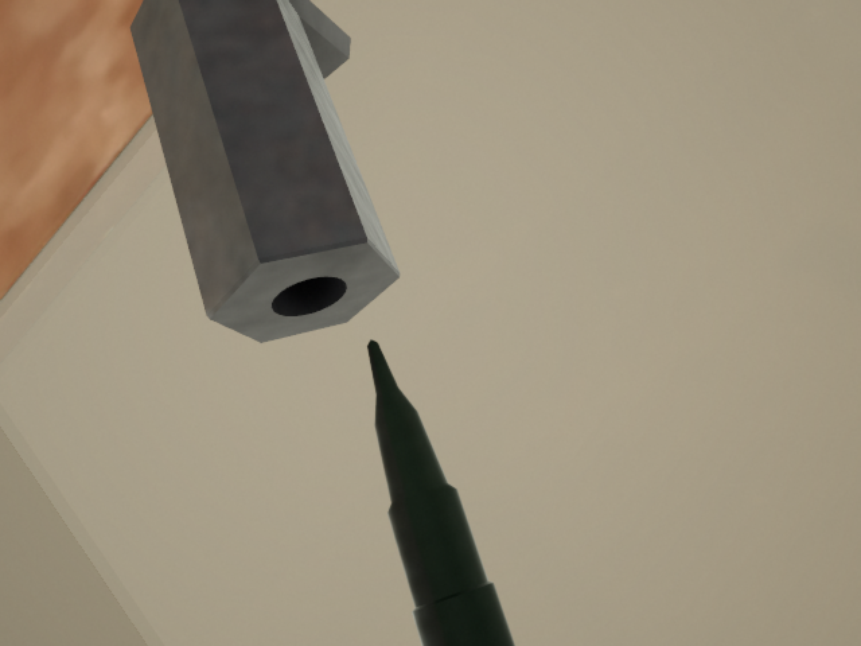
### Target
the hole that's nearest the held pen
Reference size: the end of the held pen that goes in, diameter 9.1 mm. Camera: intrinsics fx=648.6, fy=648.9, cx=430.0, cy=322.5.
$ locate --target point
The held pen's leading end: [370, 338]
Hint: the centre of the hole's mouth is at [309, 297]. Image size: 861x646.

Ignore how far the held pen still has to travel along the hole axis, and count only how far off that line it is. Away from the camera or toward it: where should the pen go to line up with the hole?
Toward it
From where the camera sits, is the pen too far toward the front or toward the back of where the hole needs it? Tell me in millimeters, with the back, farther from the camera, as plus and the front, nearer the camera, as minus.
+4.8 mm
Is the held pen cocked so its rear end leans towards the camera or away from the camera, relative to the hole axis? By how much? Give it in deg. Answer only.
Towards, 2°
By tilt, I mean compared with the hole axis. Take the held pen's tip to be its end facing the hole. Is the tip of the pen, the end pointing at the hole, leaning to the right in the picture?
Yes
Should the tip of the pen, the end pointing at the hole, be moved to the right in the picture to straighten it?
No
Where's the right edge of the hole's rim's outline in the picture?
[346, 284]
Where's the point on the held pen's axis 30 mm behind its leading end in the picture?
[440, 558]
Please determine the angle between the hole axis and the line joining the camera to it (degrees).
64°
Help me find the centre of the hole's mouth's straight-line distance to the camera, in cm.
8.8 cm
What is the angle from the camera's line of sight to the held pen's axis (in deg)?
68°
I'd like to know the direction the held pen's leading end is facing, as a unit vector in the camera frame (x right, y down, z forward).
[-0.32, -0.87, 0.37]
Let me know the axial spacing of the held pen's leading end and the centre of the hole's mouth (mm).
6.6 mm
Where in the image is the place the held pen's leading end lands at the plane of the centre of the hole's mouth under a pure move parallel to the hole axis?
[355, 297]
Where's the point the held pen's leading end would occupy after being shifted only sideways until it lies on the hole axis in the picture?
[324, 340]
